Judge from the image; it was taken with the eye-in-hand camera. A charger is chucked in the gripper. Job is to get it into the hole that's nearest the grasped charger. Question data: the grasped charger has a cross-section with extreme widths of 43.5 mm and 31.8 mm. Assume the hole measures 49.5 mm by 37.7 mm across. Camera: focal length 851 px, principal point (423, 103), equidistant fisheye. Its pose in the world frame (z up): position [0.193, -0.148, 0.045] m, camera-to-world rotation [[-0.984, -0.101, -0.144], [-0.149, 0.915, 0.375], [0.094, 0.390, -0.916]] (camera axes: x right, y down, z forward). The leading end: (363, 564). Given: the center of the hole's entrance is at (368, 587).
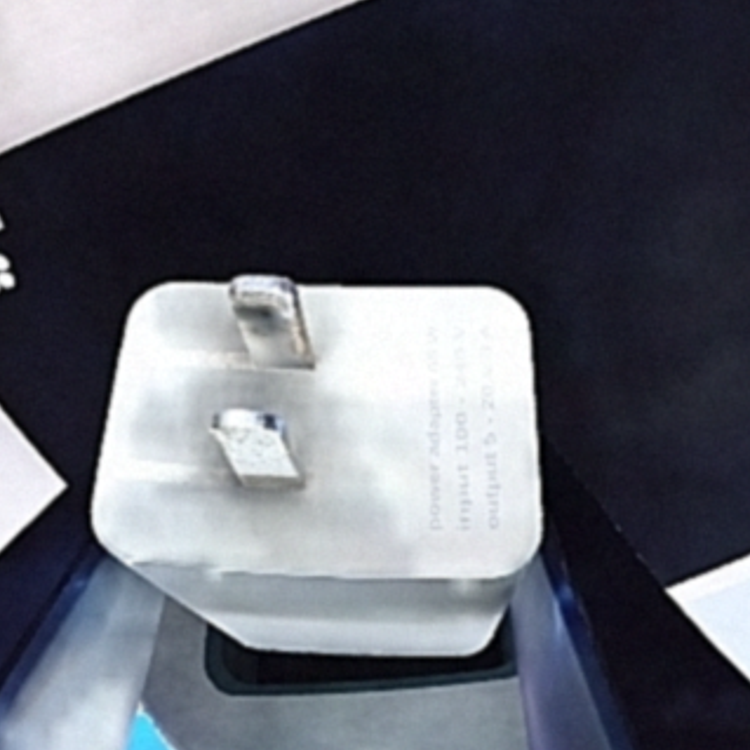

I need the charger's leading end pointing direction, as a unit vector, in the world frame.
[-0.18, 0.90, -0.40]
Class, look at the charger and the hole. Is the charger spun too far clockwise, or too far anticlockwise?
clockwise
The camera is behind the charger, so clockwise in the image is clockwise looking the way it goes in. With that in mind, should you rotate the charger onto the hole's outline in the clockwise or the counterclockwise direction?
Rotate it in the counterclockwise direction.
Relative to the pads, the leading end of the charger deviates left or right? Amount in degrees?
right, 1°
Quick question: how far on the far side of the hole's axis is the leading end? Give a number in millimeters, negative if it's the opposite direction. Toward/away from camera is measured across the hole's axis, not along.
0.2
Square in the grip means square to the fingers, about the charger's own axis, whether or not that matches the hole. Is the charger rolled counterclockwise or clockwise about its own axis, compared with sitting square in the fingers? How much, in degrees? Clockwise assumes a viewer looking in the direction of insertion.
0°
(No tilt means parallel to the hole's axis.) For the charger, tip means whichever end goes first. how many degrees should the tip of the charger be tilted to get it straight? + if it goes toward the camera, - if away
+23°
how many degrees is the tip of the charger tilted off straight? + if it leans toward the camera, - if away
-23°
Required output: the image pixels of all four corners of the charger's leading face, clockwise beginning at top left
(242, 472), (491, 477), (497, 655), (227, 647)
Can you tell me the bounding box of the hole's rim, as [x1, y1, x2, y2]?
[218, 495, 531, 684]
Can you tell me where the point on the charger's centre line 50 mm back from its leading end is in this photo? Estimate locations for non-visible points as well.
(333, 472)
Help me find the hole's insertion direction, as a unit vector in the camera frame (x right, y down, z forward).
[0.03, 0.92, 0.39]
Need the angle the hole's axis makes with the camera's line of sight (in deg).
34°
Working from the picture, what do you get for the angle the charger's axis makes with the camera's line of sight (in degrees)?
13°
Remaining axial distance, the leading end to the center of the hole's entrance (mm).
7.0 mm
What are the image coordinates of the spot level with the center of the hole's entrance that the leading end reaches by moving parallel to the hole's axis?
(366, 587)
